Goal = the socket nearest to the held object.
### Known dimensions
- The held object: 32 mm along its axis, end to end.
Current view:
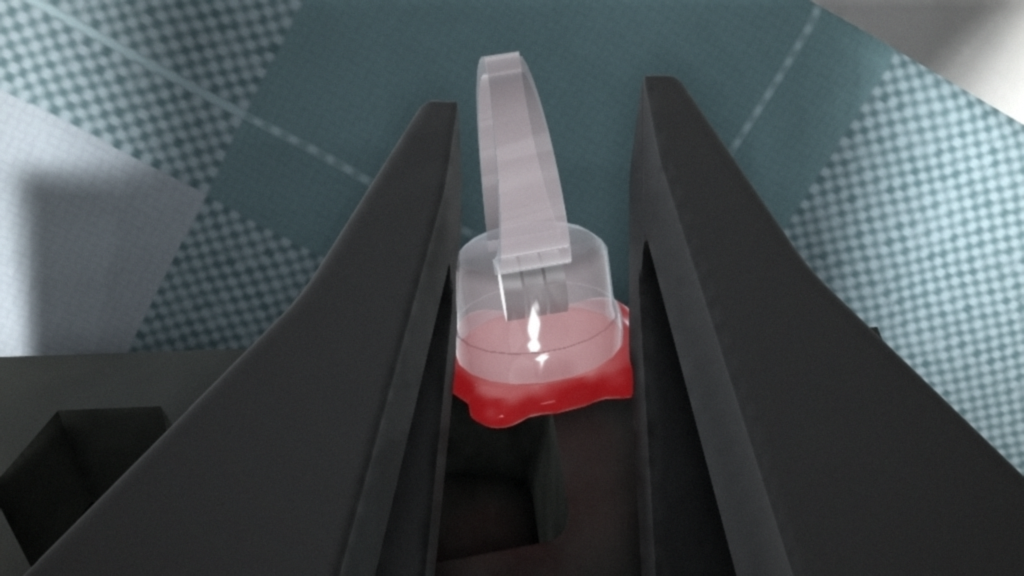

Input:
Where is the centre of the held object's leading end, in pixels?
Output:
(545, 371)
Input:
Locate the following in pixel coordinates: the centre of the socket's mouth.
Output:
(463, 464)
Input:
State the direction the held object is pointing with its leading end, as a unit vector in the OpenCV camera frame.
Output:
[0.12, 0.91, 0.40]
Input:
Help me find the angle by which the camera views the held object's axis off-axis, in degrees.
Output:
62°
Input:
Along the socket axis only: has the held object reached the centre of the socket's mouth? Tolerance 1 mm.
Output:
No
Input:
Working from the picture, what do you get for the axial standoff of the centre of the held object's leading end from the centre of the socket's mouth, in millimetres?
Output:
12 mm
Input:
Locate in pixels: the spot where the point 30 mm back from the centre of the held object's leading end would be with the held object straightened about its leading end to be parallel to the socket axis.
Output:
(589, 152)
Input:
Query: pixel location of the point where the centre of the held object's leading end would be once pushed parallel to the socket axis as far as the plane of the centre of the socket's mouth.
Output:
(531, 438)
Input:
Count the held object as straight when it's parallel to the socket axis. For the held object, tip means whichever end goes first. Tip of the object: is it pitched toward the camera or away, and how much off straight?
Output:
Toward, 25°
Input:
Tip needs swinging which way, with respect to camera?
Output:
Away from the camera.
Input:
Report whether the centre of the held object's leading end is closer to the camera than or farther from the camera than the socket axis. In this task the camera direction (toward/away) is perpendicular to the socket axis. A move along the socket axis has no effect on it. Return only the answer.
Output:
Farther
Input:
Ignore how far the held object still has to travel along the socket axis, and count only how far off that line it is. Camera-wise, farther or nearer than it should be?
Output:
Farther
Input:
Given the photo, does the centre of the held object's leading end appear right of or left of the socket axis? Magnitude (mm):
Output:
Right, 7 mm
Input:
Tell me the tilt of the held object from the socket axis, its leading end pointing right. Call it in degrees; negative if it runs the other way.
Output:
15
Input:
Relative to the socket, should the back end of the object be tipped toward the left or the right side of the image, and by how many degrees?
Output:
Toward the right side, 15 degrees
